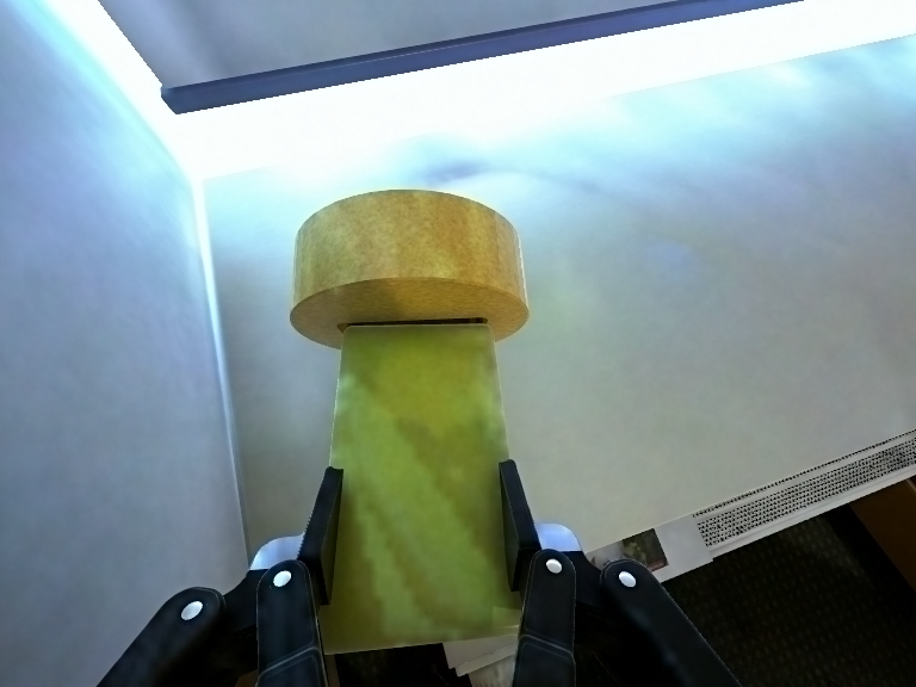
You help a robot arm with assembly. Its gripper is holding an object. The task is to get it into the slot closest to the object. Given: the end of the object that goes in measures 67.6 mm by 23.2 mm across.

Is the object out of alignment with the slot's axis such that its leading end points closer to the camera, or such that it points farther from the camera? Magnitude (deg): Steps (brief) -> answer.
If it were straight, the object would be seen about 73° from end-on
It's seen about 58° from end-on
Its tail end leans 73 - 58 = 15° closer to the camera, so its leading end points farther from the camera
So: Farther, 15 deg
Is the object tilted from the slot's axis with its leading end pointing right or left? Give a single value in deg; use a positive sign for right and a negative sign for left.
1
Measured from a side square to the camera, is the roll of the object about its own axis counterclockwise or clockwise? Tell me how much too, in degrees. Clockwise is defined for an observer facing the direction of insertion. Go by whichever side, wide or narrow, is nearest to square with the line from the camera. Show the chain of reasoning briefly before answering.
Across its leading end, its midline runs from (349, 335) to (487, 333)
Square to the camera, that would run from (349, 335) to (487, 333)
So it's rolled about 0°
So: 0 deg
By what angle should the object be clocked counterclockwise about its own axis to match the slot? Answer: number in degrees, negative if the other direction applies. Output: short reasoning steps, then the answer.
Across its leading end, its midline runs from (349, 335) to (487, 333)
Matched to the slot, that would run from (350, 337) to (487, 331)
So it's rolled about 3° clockwise
So: 3
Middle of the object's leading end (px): (419, 334)
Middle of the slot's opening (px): (414, 328)
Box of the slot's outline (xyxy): [333, 317, 489, 339]
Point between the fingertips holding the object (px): (422, 473)
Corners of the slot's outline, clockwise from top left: (333, 323), (489, 317), (482, 333), (347, 339)
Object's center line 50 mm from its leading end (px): (421, 438)
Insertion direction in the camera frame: [-0.06, -0.96, 0.27]
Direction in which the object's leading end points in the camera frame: [-0.07, -0.86, 0.50]
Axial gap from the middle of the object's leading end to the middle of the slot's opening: 3.4 mm
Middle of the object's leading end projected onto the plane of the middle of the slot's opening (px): (419, 327)
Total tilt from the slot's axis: 14 deg
